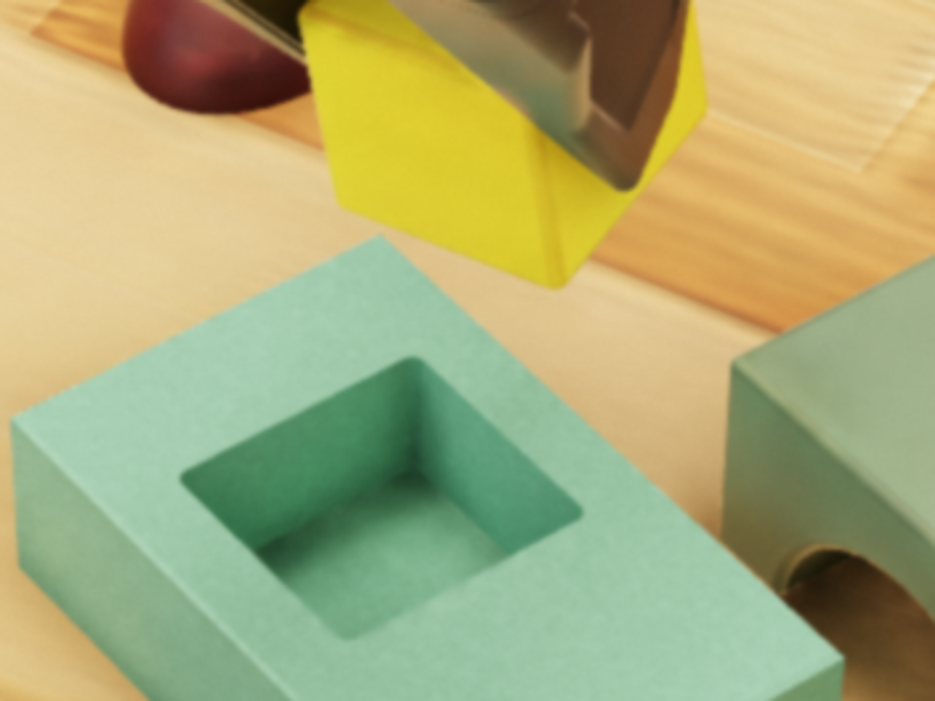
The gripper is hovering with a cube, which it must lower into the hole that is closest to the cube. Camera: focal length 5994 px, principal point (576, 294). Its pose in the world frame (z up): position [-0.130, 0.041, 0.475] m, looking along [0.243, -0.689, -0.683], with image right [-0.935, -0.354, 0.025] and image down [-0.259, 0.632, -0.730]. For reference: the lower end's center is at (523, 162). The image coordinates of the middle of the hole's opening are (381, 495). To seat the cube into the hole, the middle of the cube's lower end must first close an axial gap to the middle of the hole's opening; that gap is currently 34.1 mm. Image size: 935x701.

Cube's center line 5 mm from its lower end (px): (518, 128)
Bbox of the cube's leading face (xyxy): [331, 30, 714, 300]
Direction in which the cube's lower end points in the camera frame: [0.11, 0.68, 0.72]
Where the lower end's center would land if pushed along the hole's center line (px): (517, 397)
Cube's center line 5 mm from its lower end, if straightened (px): (524, 126)
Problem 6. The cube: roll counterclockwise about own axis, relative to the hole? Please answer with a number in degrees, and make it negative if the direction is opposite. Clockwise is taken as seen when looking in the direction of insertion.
+19
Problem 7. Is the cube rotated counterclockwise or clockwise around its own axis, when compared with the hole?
Counterclockwise
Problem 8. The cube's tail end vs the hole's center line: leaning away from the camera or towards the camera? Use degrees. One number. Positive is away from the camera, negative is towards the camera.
-3
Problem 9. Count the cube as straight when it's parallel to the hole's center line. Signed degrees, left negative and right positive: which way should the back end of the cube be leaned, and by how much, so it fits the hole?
+8°
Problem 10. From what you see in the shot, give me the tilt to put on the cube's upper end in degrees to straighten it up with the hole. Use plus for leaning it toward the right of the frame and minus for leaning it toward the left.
8°
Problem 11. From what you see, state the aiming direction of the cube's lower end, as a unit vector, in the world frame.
[-0.11, -0.10, -0.99]
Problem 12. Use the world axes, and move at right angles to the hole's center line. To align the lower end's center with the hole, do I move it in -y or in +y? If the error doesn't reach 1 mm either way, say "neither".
+y
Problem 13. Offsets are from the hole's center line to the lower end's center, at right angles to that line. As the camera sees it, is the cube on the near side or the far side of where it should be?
the far side
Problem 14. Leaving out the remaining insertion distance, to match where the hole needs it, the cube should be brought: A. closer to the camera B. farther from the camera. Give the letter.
A
